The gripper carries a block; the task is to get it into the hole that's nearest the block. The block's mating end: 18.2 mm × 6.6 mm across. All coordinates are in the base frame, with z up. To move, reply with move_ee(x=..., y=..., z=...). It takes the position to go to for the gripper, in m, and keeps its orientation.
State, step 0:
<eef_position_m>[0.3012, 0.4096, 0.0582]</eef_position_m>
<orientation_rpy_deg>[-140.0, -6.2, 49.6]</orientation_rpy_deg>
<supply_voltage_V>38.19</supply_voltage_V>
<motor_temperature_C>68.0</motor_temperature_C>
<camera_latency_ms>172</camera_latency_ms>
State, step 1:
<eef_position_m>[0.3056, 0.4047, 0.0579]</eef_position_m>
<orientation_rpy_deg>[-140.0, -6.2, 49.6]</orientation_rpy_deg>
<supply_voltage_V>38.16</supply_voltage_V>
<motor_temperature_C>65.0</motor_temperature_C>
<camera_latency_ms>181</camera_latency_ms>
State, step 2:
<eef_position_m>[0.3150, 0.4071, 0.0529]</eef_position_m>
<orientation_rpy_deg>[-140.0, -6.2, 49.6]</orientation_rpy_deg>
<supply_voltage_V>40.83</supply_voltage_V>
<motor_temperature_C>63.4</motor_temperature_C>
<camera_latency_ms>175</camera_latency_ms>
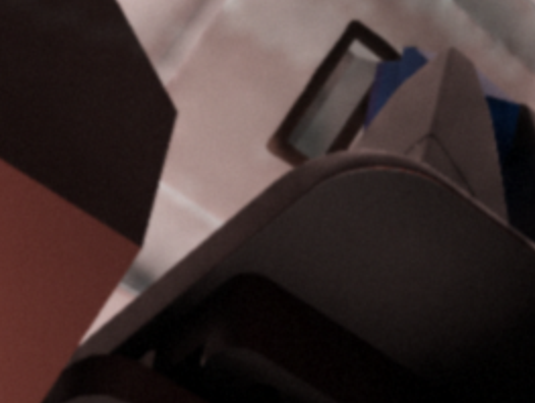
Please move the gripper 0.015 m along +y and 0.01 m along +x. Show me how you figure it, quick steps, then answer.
Now at [0.3150, 0.4071, 0.0529]
Move by [0.0100, 0.0150, 0.0000]
x: 0.3150 + 0.0100 = 0.3250
y: 0.4071 + 0.0150 = 0.4221
z: 0.0529 + 0.0000 = 0.0529
Answer: move_ee(x=0.3250, y=0.4221, z=0.0529)
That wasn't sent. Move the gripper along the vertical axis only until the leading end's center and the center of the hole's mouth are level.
move_ee(x=0.3150, y=0.4071, z=0.0312)
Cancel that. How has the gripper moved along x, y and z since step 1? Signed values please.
[0.0094, 0.0024, -0.0050]
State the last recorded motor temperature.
63.4 C
